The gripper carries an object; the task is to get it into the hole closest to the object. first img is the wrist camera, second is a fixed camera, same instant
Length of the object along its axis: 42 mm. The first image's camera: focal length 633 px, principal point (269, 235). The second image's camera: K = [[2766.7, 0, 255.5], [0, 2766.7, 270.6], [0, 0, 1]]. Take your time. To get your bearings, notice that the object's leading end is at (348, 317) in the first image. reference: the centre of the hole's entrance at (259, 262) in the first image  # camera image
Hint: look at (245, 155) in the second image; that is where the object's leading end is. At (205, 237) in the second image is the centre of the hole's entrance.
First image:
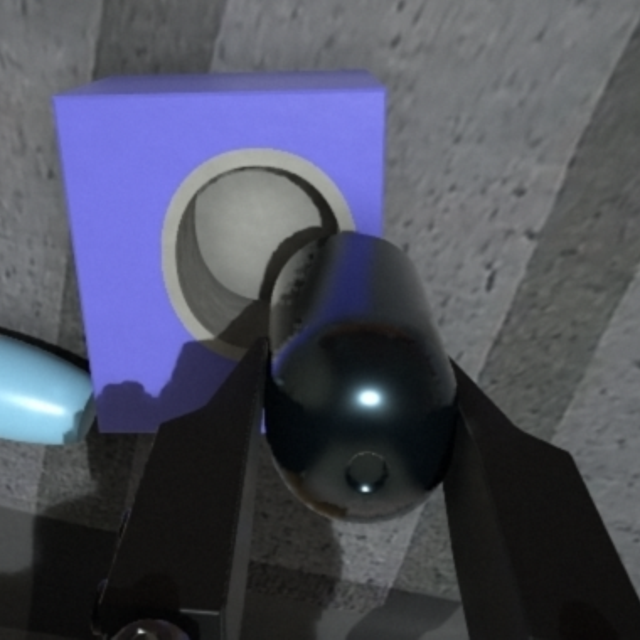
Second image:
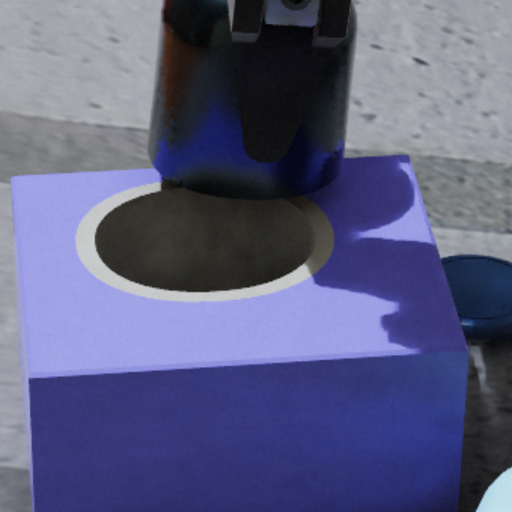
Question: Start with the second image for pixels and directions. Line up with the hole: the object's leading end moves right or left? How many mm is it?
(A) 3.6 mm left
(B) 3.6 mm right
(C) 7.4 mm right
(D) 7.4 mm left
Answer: D
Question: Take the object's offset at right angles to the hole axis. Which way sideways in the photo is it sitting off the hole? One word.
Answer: right
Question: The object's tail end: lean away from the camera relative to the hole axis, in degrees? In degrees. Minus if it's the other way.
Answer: 0
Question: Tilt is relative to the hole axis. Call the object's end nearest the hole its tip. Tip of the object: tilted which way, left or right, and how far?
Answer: 5° to the left
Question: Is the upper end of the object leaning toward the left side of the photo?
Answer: No
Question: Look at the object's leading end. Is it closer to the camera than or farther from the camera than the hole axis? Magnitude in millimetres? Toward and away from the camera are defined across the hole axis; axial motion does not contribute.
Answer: farther, 18.9 mm
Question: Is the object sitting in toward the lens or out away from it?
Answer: out
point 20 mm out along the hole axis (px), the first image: (252, 305)
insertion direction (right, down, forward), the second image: [-0.01, 0.82, 0.57]
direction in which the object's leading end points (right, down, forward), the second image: [-0.09, 0.82, 0.56]
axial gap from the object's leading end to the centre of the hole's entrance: 6.1 mm
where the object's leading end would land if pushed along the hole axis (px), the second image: (245, 182)
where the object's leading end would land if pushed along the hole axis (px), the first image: (346, 304)
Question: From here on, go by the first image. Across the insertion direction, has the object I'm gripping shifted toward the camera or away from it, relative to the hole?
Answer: It has shifted away from the camera.
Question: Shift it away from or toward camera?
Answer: Toward
